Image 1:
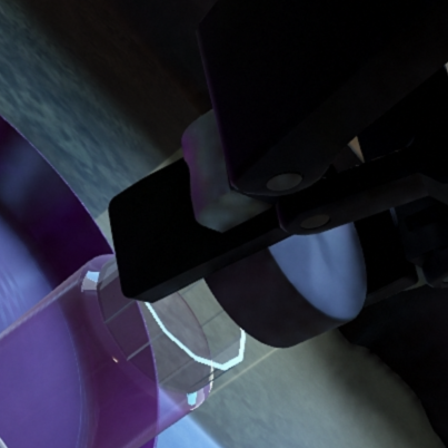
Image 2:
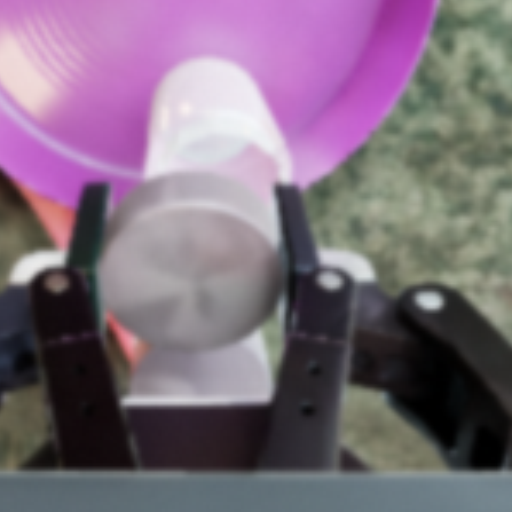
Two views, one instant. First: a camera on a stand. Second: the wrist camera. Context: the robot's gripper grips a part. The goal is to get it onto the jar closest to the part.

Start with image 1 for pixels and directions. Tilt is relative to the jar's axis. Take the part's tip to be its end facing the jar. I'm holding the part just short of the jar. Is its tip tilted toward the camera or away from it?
Away from the camera.
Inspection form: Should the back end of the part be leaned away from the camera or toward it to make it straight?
The back end should be leaned 6° away from the camera.
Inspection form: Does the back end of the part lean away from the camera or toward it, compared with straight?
The back end leans 6° toward the camera.
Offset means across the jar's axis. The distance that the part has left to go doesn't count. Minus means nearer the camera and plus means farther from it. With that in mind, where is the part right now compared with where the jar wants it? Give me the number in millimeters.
-10.0 mm
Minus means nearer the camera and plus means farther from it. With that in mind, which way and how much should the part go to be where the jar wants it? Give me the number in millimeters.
+10.0 mm
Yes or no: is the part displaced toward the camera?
Yes
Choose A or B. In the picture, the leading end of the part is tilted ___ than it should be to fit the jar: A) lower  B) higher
B
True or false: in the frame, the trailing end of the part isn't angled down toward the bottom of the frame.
False
